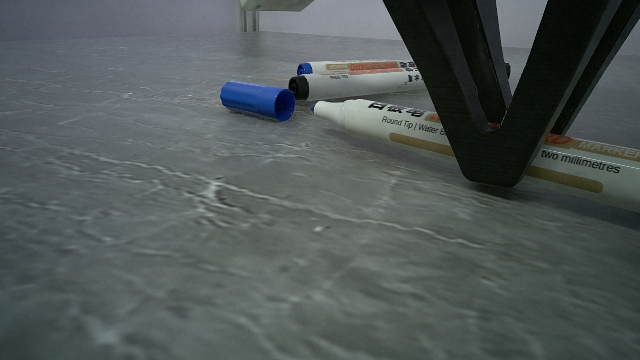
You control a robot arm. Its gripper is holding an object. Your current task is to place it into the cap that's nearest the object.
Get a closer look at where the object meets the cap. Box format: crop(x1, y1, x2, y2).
crop(210, 10, 370, 170)
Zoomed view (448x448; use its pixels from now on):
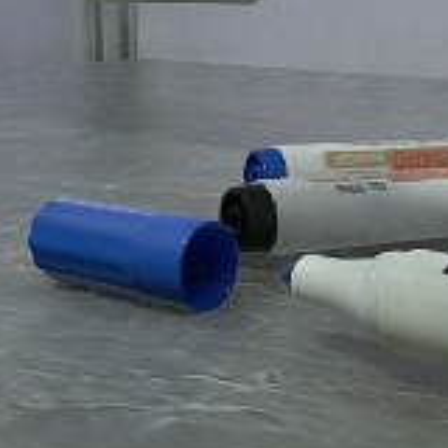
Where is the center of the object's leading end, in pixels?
[283, 273]
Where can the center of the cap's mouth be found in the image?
[209, 267]
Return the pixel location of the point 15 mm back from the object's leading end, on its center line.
[361, 290]
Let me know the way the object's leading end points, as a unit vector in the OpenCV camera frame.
[-0.71, -0.27, 0.65]
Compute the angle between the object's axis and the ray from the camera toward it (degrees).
45 deg
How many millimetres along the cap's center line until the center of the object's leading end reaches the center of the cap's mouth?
17 mm
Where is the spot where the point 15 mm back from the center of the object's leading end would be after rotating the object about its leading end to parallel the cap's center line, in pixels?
[370, 290]
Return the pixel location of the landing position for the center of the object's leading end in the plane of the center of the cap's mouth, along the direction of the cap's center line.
[192, 256]
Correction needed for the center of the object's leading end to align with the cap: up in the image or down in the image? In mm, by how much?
down, 1 mm
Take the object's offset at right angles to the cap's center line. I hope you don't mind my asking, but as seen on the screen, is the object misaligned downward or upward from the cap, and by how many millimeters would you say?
Upward, 1 mm
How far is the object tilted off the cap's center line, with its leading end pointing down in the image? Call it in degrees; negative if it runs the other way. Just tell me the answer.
-1
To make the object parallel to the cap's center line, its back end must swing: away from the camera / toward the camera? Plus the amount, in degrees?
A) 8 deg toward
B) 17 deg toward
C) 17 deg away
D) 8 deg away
D
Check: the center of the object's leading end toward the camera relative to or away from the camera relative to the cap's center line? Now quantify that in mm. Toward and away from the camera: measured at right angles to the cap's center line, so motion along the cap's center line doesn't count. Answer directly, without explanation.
toward, 4 mm
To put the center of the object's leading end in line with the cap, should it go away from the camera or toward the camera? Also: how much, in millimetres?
away, 4 mm
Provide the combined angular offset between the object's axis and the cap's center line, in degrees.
8 deg
